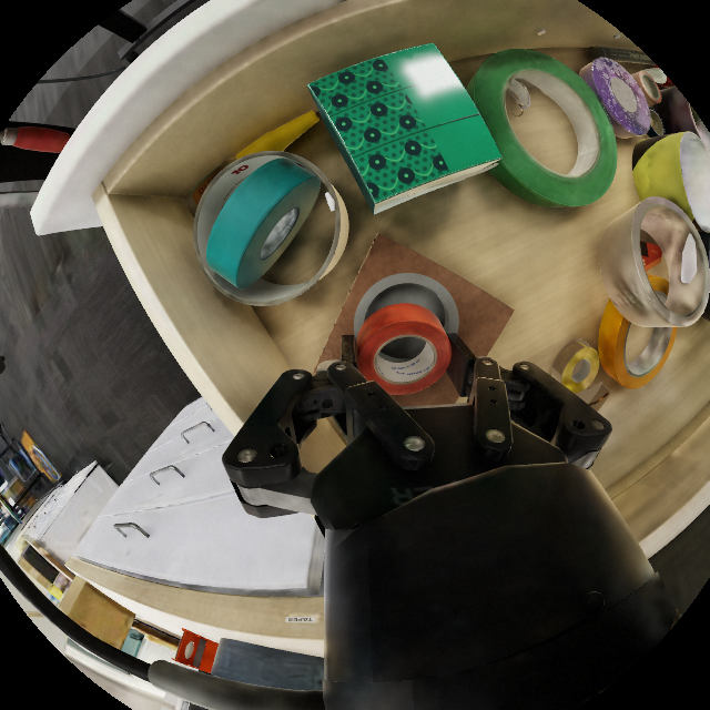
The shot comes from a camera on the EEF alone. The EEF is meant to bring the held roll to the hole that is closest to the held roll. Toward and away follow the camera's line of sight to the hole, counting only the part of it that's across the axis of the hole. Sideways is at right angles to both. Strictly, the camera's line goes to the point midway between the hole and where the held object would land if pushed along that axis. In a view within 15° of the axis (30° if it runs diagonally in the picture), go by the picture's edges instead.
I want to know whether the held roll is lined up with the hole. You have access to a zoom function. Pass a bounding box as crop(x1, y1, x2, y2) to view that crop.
crop(330, 250, 510, 430)
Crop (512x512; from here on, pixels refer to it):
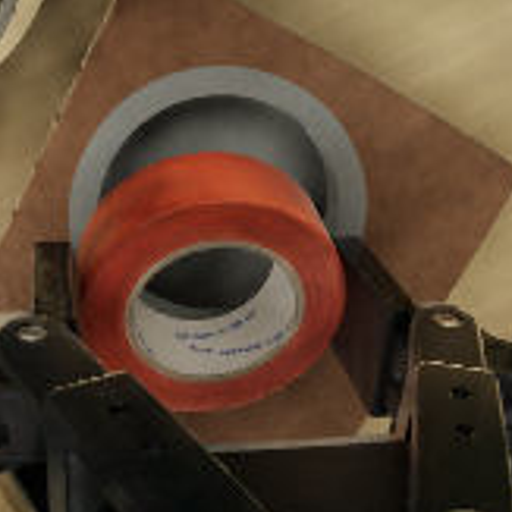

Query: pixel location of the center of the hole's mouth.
(220, 217)

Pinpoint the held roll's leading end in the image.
(201, 261)

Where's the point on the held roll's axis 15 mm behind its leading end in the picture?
(212, 304)

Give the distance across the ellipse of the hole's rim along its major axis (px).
245 px

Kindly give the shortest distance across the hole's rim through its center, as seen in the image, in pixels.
231 px

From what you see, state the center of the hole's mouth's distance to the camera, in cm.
18.1 cm

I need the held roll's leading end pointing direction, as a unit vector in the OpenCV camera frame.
[-0.02, -0.61, 0.79]

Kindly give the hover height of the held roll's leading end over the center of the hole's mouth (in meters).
0.0080 m

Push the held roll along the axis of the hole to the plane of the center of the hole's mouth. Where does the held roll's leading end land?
(197, 247)

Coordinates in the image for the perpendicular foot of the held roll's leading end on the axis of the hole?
(225, 229)

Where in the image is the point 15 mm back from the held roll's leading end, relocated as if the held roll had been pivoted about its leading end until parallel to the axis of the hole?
(209, 288)

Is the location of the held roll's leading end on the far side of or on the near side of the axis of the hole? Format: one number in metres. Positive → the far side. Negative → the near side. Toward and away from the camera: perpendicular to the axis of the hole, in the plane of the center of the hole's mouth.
0.0051

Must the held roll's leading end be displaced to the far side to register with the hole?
no

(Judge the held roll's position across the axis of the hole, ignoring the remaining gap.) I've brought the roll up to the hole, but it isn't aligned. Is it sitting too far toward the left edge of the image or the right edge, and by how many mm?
The left edge, 7.0 mm

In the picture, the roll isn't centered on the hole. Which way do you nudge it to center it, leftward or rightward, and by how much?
Rightward, 7.0 mm

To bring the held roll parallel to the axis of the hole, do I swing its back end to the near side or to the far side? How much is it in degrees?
near side, 14°
